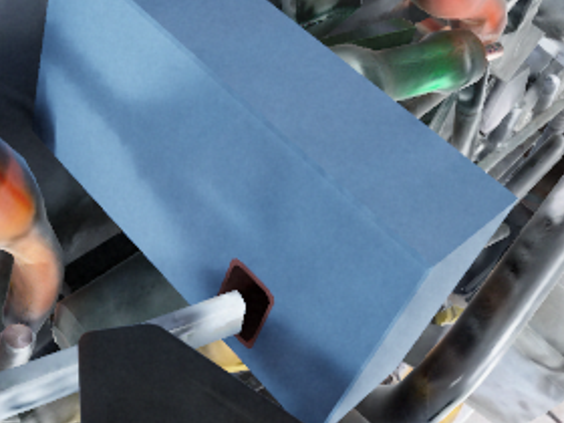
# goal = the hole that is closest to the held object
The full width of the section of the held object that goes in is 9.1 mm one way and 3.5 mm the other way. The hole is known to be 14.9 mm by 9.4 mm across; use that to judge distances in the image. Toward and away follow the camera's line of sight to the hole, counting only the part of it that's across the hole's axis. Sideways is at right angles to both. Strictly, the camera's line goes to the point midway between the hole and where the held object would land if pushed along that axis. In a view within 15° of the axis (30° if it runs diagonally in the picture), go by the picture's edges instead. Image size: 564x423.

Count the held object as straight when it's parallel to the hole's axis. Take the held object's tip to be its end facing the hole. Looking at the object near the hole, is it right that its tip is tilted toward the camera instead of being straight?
Yes
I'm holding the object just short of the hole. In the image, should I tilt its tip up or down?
Up
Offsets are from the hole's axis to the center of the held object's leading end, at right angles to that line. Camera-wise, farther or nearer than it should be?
Nearer
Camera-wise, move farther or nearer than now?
Farther
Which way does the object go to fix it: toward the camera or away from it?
Away from the camera, 8 mm.
